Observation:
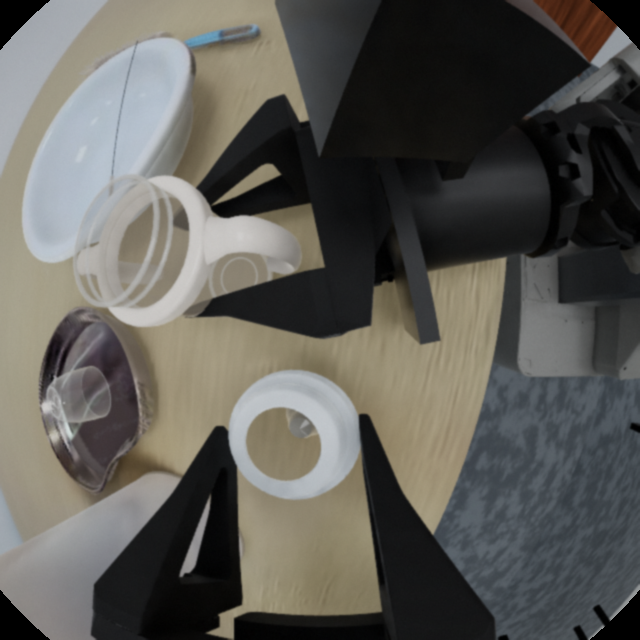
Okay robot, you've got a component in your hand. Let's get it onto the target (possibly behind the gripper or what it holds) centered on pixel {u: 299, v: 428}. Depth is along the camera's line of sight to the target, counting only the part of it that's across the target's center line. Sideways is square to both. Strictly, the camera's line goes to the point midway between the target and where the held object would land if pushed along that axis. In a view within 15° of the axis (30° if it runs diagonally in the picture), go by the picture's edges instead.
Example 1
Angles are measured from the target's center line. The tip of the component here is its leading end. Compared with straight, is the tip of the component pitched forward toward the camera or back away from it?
The tip is pitched back away from the camera.
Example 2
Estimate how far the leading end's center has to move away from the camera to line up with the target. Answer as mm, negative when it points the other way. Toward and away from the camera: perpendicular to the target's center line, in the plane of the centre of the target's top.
0.2
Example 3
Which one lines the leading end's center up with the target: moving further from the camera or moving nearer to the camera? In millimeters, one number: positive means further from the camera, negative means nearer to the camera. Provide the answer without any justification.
0.2
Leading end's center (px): [295, 434]
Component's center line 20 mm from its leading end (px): [284, 443]
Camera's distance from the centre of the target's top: 12.3 cm
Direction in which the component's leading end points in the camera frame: [0.10, 0.23, 0.97]
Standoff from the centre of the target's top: 7.5 mm
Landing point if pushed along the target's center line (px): [299, 427]
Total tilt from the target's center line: 14.1 degrees
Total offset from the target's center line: 0.4 mm
